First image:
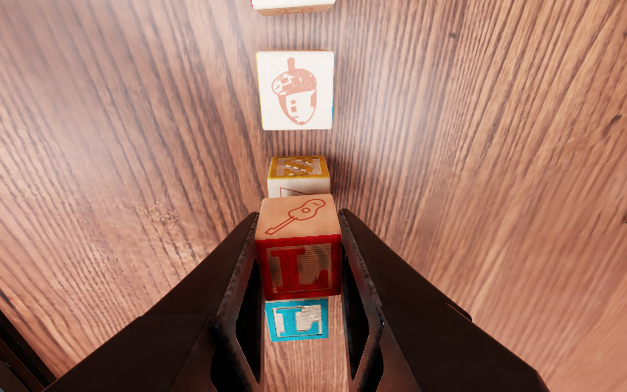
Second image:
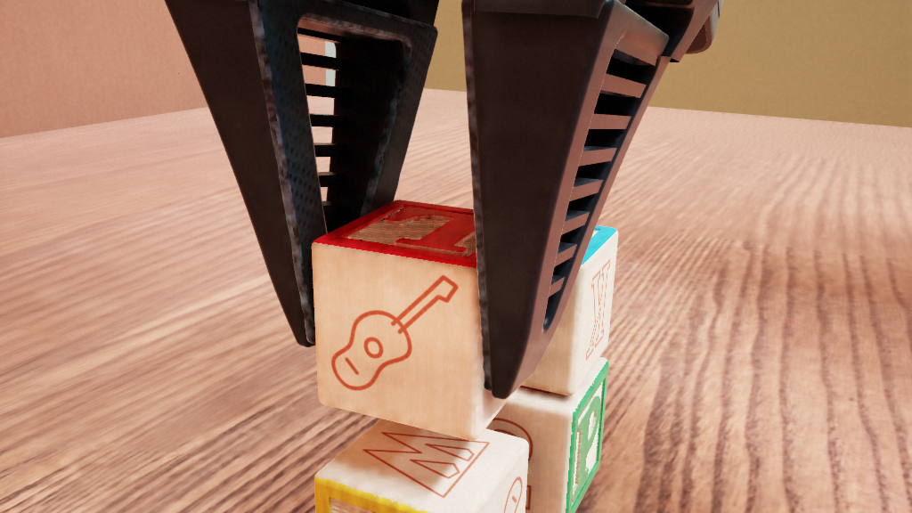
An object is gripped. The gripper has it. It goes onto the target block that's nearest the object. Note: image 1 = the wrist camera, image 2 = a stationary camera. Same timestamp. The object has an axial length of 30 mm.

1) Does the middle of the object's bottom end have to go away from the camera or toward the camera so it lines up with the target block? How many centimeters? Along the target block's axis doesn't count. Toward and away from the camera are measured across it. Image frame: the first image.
toward, 0.16 cm
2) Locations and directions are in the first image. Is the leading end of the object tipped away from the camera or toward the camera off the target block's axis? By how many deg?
away, 1°
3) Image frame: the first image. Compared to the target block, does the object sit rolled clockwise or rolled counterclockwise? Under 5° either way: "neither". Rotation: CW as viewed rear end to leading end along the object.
neither
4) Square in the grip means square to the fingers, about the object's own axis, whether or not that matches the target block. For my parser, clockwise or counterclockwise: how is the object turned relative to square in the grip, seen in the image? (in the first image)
counterclockwise
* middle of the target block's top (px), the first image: (299, 205)
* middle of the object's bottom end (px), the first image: (299, 223)
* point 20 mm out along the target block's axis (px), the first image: (300, 229)
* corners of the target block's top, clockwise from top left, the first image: (266, 178), (330, 177), (329, 229), (271, 231)
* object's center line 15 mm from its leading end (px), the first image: (300, 244)
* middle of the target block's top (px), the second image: (425, 454)
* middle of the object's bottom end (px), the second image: (431, 386)
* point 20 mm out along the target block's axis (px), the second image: (426, 354)
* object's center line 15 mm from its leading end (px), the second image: (431, 309)
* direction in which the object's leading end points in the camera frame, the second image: [-0.01, 0.95, 0.32]
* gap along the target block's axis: 1.32 cm
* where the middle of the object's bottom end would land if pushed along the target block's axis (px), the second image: (430, 450)
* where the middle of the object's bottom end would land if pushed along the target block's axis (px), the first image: (299, 208)
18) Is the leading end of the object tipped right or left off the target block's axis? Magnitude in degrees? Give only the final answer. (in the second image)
right, 1°
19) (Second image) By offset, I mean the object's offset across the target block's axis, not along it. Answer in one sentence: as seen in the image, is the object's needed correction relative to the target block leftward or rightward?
Its needed correction is leftward.
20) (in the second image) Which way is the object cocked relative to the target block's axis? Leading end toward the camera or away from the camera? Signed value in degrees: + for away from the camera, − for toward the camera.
1
